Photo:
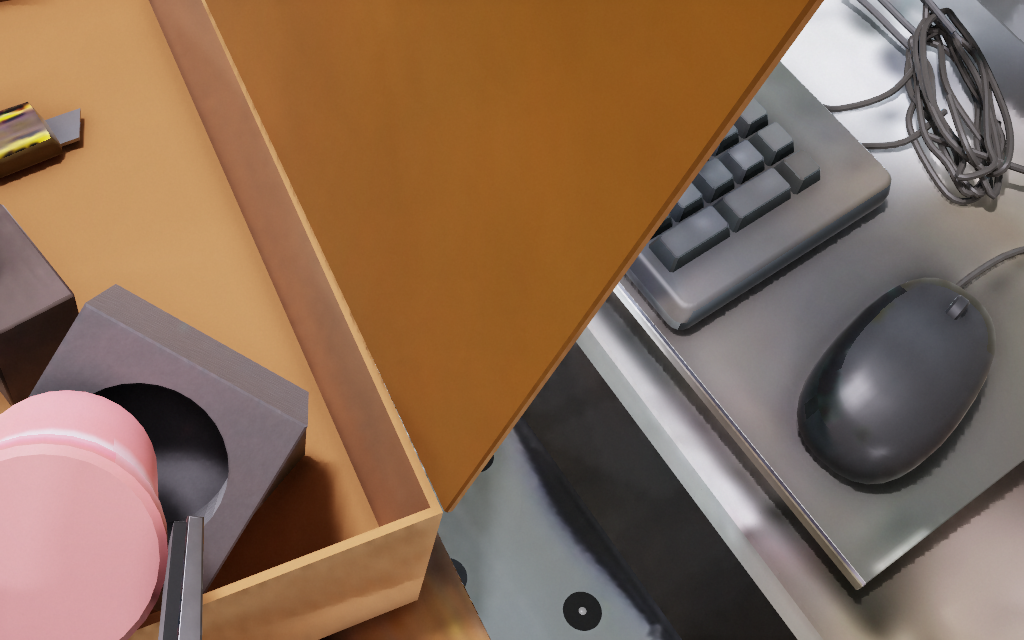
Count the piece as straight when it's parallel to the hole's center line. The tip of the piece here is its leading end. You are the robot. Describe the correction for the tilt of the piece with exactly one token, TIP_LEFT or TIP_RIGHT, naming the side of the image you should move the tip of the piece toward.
TIP_RIGHT

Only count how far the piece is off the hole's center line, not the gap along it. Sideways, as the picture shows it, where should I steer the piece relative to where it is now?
Further right

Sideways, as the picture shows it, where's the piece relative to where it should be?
Too far left
